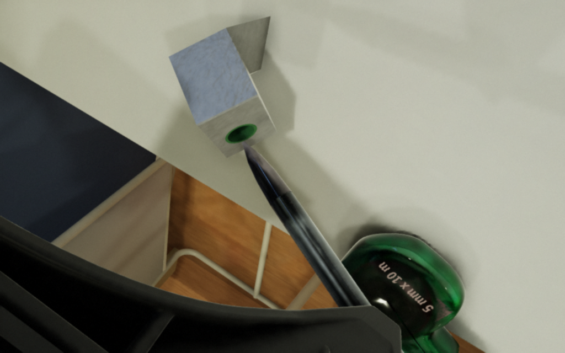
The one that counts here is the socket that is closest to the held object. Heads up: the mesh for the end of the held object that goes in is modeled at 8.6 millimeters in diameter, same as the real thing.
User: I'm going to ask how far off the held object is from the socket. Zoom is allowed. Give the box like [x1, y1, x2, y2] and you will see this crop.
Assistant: [190, 70, 330, 210]
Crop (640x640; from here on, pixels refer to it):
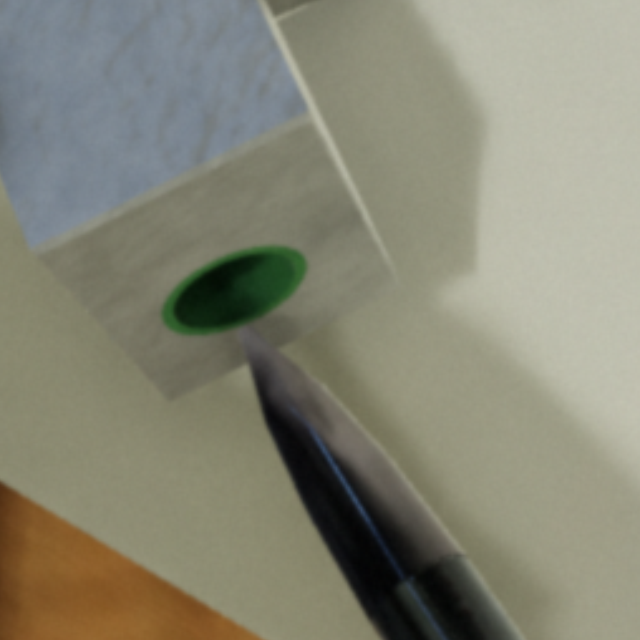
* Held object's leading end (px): (244, 330)
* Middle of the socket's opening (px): (234, 291)
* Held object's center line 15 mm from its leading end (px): (342, 474)
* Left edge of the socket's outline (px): (174, 318)
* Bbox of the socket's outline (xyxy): [173, 253, 295, 328]
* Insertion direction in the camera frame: [-0.40, -0.85, 0.34]
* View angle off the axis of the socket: 63°
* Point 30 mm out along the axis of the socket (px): (375, 607)
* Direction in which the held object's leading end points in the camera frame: [-0.54, -0.77, 0.34]
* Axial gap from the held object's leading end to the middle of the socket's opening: 5.4 mm
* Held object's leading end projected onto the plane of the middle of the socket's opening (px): (219, 275)

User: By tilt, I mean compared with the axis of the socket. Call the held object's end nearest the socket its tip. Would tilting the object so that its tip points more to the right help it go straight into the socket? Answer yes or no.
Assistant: yes

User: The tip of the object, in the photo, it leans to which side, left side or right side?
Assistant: left

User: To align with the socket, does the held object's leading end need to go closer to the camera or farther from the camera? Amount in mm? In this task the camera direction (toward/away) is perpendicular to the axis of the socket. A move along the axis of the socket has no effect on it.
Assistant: 3.7 mm farther
